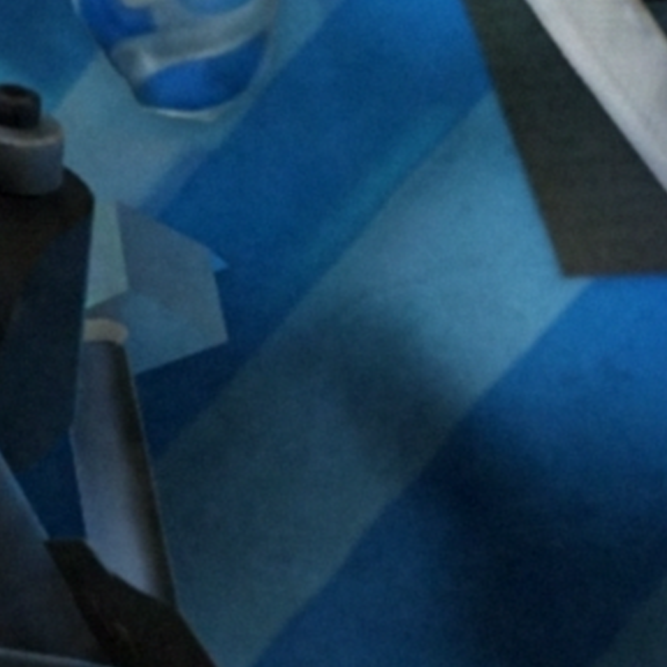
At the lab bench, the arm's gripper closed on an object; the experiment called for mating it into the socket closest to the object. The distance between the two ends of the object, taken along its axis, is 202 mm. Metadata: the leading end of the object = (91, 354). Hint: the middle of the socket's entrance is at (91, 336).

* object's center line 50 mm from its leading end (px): (114, 477)
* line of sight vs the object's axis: 66 degrees
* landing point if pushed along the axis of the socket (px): (89, 336)

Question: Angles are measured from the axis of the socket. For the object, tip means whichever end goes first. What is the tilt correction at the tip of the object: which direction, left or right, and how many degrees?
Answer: Right, 3°

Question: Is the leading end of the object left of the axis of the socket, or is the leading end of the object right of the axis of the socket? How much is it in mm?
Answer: left, 0.8 mm

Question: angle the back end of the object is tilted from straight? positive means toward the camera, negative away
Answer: -3°

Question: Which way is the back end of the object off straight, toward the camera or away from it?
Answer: Away from the camera, by 3°.

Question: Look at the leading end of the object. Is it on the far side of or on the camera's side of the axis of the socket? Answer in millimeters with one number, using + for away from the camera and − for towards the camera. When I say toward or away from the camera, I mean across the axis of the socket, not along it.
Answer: 0.2
